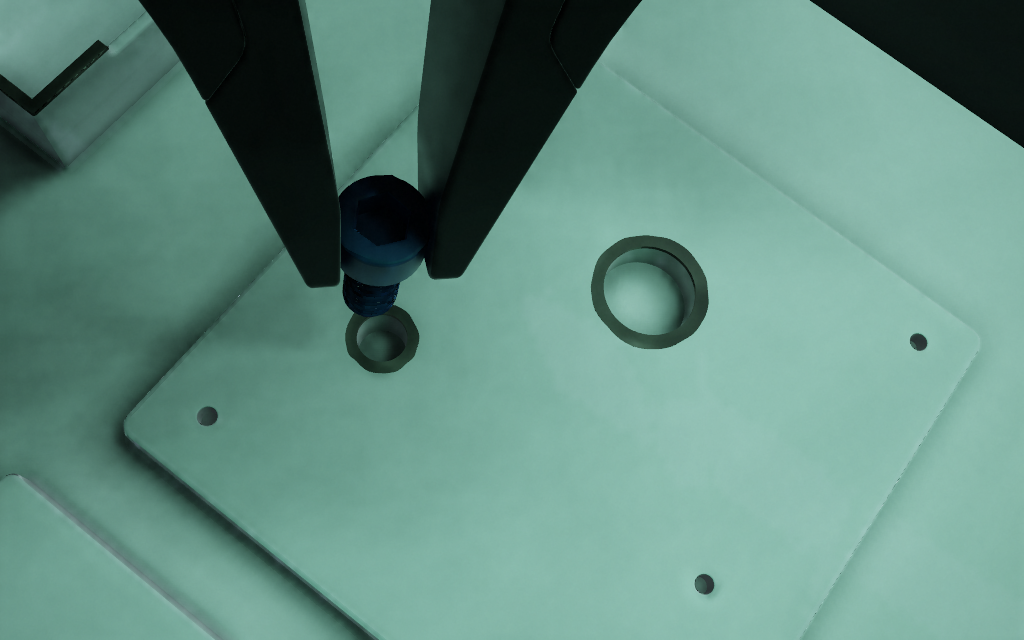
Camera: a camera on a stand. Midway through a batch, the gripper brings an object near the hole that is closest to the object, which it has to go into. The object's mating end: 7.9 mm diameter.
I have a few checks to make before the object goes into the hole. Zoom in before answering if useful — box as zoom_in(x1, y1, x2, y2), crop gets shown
zoom_in(240, 190, 500, 450)
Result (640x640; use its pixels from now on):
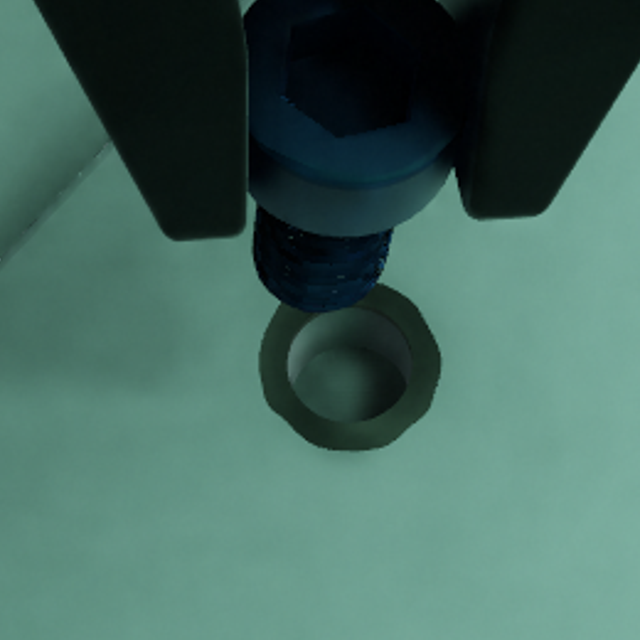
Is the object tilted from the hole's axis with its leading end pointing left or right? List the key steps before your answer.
Leading end at (318, 253)
20 mm back along its center line: (341, 129)
If it were straight, that would be at (313, 124)
The difference has a component of 27.8 px right
At about 19.07 px/mm, that's 27.8 / 19.07 = 1.5 mm
Its rear end leans asin(1.5 / 20) = 4° that way, so its leading end points left
Answer: Left
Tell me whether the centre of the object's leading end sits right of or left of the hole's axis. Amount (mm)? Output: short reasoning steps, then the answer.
Leading end at (318, 253), hole at (349, 362)
Gap along the axis ≈ 28.4 mm
Pushed straight in, it lands at (324, 390)
Its miss has a component of 25.8 px left
Scale that way ≈ 14.32 px/mm
Offset = 25.8 / 14.32 = 1.8 mm
Answer: Left, 1.8 mm
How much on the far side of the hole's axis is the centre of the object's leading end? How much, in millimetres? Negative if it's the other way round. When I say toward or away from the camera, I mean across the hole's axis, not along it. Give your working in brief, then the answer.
Leading end at (318, 253), hole at (349, 362)
Gap along the axis ≈ 28.4 mm
Pushed straight in, it lands at (324, 390)
Its miss has a component of 27.5 px towards the camera
Scale that way ≈ 13.57 px/mm
Offset = 27.5 / 13.57 = 2.0 mm
Answer: -2.0
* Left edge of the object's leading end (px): (251, 253)
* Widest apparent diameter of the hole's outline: 126 px
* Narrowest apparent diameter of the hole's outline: 118 px
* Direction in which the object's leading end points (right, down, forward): [-0.18, 0.30, 0.93]
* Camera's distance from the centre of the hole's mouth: 18.6 cm
